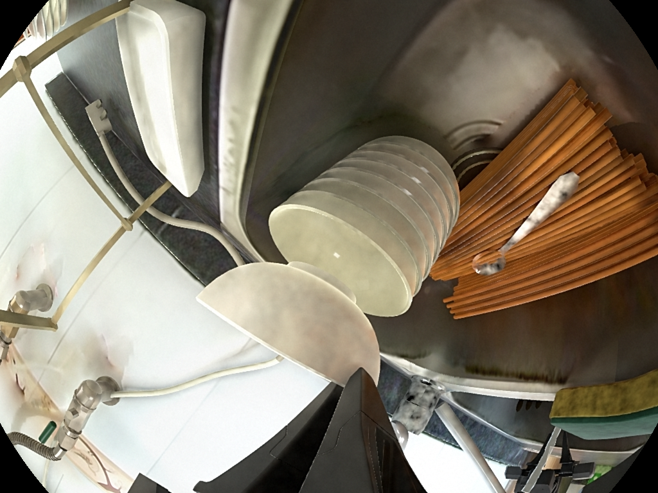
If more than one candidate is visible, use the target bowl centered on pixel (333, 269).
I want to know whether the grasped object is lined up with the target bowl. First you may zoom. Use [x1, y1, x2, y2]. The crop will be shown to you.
[220, 80, 540, 400]
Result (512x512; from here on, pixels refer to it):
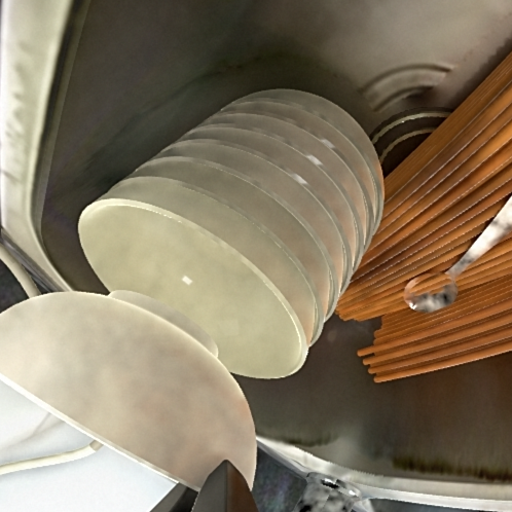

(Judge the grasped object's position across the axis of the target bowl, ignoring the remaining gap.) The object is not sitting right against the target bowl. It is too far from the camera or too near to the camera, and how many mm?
Too near to the camera, by 10 mm.

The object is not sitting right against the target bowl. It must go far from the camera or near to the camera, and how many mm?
Far from the camera, by 10 mm.

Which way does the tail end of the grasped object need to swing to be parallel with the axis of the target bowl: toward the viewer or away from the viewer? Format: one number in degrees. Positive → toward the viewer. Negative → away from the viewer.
0

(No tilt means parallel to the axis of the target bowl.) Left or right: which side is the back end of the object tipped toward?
Right

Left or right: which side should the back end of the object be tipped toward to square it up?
Left

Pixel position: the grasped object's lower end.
(162,327)

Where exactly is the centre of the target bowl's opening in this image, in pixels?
(182,302)

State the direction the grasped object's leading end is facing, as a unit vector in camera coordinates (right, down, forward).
[0.46, -0.77, 0.45]

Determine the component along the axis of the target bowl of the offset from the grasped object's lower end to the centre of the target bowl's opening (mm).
18

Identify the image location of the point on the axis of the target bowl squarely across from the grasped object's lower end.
(159,334)

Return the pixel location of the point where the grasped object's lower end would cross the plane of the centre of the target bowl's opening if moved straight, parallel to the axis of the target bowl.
(185,294)

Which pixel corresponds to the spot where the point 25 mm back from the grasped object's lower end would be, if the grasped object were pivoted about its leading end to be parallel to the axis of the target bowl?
(125,378)

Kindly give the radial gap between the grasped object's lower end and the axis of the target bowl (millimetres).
10
